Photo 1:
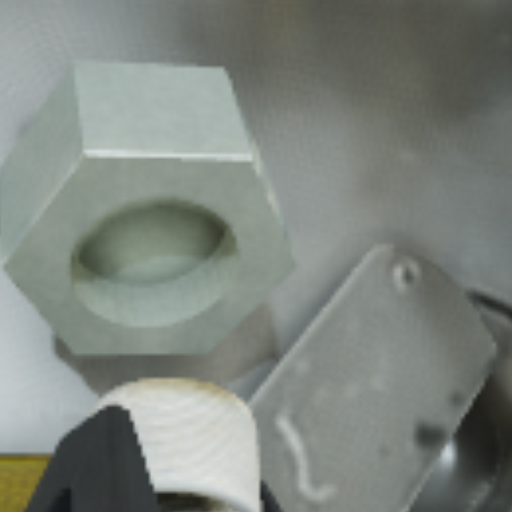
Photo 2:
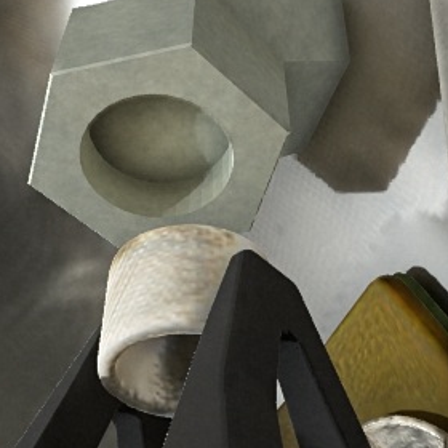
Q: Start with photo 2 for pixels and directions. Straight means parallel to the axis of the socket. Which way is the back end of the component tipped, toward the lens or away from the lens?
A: Away from the lens

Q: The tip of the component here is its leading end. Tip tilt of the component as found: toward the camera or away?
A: As found, the tip is tilted 9° toward the camera.

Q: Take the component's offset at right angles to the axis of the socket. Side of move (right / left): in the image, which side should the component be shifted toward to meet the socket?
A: Left

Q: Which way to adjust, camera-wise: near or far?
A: Near.

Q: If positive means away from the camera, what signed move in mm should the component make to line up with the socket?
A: -1.8 mm

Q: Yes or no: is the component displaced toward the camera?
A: No
